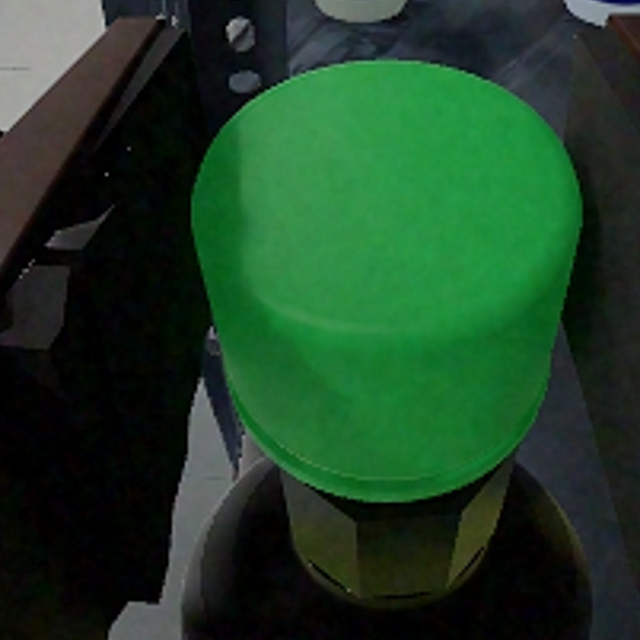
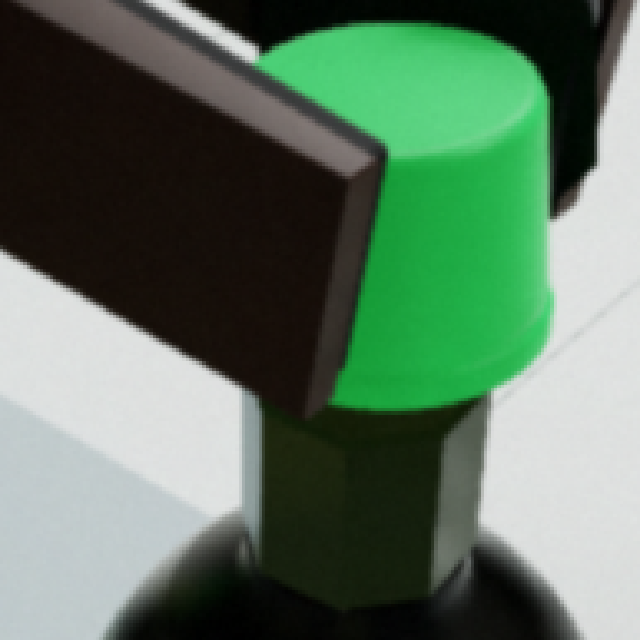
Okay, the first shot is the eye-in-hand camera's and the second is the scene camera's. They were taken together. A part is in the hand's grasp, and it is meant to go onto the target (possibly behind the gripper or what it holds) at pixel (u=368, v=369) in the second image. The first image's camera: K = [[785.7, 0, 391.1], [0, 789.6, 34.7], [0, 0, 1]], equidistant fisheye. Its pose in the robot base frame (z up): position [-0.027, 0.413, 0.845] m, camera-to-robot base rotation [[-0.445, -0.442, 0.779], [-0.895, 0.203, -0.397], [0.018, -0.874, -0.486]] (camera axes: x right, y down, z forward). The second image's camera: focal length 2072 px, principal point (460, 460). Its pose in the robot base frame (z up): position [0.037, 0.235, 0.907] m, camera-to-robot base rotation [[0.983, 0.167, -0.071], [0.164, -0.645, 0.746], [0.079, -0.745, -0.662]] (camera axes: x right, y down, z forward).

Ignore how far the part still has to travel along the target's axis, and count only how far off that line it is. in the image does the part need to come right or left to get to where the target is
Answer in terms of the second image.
left

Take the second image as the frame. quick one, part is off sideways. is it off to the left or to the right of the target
to the right

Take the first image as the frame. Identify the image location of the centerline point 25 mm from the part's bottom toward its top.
(385, 174)

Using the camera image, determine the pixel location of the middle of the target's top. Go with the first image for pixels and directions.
(395, 414)

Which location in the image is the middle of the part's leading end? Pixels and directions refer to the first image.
(387, 355)

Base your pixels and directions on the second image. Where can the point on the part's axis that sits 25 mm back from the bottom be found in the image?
(389, 85)

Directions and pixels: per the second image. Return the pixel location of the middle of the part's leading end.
(396, 321)

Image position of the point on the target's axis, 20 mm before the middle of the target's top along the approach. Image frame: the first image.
(400, 279)

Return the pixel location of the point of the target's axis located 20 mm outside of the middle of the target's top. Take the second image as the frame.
(379, 202)

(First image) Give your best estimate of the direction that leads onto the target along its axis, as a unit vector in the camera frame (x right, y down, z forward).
[-0.02, 0.87, 0.49]

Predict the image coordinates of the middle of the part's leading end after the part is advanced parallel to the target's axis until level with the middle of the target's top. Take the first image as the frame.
(386, 395)

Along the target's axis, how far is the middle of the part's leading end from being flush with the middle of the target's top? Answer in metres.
0.0067 m

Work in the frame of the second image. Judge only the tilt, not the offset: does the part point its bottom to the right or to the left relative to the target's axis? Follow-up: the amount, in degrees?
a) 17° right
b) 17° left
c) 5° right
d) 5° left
c

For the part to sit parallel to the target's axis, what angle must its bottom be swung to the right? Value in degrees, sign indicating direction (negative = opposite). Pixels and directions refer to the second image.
-5

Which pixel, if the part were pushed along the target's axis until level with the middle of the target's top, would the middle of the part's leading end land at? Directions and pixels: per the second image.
(392, 375)

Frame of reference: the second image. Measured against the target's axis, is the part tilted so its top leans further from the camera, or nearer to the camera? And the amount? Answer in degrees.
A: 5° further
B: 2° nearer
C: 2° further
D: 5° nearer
A

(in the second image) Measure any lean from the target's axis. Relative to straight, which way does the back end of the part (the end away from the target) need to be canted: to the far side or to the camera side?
Camera side

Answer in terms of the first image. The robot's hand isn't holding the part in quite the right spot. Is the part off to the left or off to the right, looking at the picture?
It's off to the left.

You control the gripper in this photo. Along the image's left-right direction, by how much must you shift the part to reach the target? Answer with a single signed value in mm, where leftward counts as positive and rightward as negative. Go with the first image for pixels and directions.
-0.9 mm
